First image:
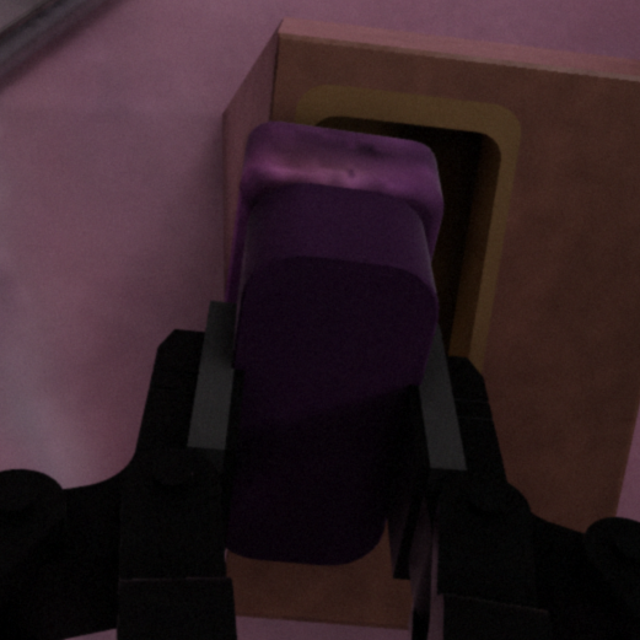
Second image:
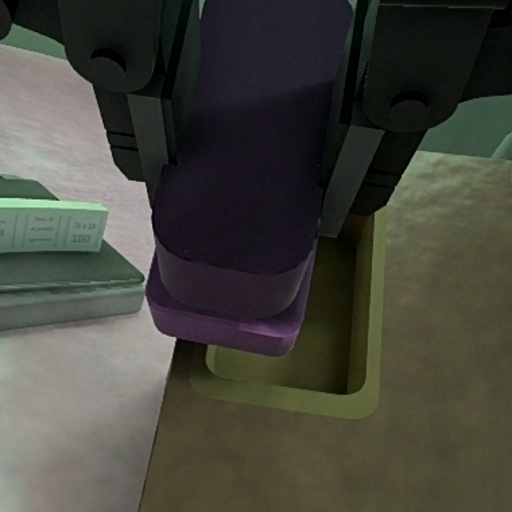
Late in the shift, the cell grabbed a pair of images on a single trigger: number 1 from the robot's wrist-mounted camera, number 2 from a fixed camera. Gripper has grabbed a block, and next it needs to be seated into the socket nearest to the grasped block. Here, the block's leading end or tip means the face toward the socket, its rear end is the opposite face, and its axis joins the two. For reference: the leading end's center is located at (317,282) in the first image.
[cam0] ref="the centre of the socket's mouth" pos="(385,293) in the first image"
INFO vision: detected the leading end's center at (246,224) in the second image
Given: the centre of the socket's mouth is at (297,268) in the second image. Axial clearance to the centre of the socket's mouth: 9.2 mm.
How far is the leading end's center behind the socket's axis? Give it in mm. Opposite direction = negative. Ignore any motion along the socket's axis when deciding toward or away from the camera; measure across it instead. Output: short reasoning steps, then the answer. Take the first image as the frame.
The first image: leading end at (317,282), socket at (385,293)
The second image: leading end at (246,224), socket at (297,268)
Let g be the gap along the axis, d the offset away from the first image's camera, and s the offset to the right in the first image
s ≈ -12.6 mm
In the first image it looks -4.1 mm out along the axis: 0.33 g + 0.94 d + 0.09 s = -4.1
In the second image it looks 8.2 mm out along the axis: 0.64 g - 0.75 d + 0.2 s = 8.2
Solving: g = 9.2 mm, d = -6.4 mm
Answer: -6.4
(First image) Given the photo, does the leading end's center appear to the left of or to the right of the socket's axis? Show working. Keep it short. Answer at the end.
Leading end at (317,282), socket at (385,293)
Gap along the axis ≈ 9.2 mm
Pushed straight in, it lands at (317,267)
Its miss has a component of 65.5 px to the left
Scale that way ≈ 5.21 px/mm
Offset = 65.5 / 5.21 = 12.6 mm
Answer: left
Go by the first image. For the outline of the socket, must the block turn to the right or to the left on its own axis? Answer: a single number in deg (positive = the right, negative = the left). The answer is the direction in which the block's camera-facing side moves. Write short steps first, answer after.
Across its leading end, its midline runs from (230,272) to (403,293)
Matched to the socket, that would run from (229,275) to (404,290)
So it's rolled about 2° to the right
Answer: -2
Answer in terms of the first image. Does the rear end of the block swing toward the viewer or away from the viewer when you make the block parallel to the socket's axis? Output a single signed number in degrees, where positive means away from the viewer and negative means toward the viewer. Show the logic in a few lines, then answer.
Leading end at (317,282)
30 mm back along its center line: (320,384)
If it were straight, that would be at (317,343)
The difference has a component of 43.8 px away from the viewer
At about 5.88 px/mm, that's 43.8 / 5.88 = 7.4 mm
Its rear end leans asin(7.4 / 30) = 14° that way, so its leading end points toward the viewer
Answer: -14
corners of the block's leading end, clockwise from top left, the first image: (251,113), (439,140), (373,423), (212,406)
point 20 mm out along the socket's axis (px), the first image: (392,330)
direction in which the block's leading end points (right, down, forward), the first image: [-0.05, -0.52, 0.85]
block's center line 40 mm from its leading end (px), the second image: (260,112)
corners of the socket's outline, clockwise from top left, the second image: (243,164), (376,179), (364,398), (202,374)
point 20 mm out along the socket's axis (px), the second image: (308,209)
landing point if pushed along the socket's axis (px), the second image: (244,249)
